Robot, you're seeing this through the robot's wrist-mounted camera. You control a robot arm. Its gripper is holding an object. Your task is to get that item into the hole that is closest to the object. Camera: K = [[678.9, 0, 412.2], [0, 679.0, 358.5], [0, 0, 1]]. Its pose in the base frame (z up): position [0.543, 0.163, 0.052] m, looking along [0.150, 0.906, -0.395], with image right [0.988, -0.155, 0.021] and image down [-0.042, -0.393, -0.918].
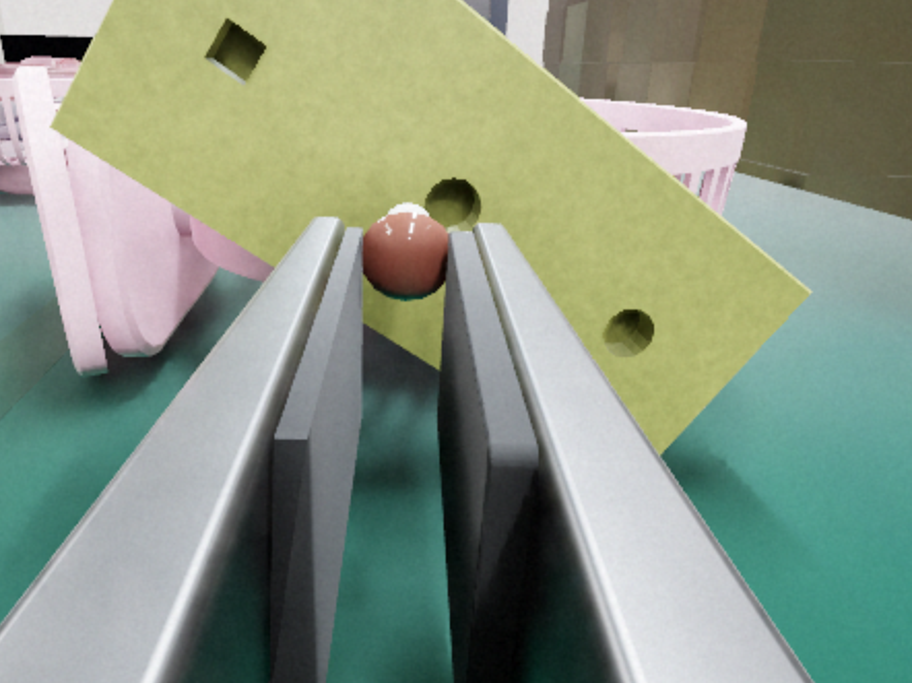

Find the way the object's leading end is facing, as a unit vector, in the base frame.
[0.15, 0.96, 0.23]
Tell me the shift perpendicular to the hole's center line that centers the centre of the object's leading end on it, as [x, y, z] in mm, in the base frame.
[9.7, -0.7, -1.9]
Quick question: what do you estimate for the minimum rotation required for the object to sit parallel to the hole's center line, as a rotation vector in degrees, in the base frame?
[-14, 1, 5]
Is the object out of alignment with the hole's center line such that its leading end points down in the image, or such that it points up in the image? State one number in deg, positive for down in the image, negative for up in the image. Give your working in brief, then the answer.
Leading end at (407, 225)
10 mm back along its center line: (406, 260)
If it were straight, that would be at (414, 242)
The difference has a component of 17.8 px down in the image
At about 7.66 px/mm, that's 17.8 / 7.66 = 2.3 mm
Its rear end leans asin(2.3 / 10) = 13° that way, so its leading end points up in the image
Final answer: -13
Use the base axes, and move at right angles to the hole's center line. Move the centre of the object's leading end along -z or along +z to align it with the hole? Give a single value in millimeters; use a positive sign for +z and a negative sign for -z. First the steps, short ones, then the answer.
Move right ≈ 9.7 mm, along [1.00, -0.07, 0.02]
Move down in the image ≈ 2.1 mm, along [0.02, 0.00, -1.00]
z: 9.7 × 0.02 + 2.1 × -1.0 = -1.9 mm
Final answer: -1.9
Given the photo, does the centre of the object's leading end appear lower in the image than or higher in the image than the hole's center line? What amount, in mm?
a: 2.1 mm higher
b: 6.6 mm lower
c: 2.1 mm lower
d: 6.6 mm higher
a
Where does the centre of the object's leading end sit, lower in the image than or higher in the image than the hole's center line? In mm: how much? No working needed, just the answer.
2.1 mm higher
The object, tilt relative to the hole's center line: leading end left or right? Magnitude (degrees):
5° right
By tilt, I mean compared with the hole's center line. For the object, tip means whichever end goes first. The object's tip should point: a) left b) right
a
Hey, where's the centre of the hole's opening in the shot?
(452, 207)
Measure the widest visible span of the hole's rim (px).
59
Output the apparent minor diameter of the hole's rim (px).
56
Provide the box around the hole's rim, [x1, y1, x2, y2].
[424, 178, 481, 235]
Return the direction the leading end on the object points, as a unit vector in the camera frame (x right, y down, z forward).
[0.01, -0.60, 0.80]
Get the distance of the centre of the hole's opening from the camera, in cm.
12.2 cm
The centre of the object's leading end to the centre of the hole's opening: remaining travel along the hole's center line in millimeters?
Hard to tell when looking along the axis: probably 13 to 27 mm. A side view would help.
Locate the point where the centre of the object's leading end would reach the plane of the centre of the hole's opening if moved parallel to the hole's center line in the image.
(397, 196)
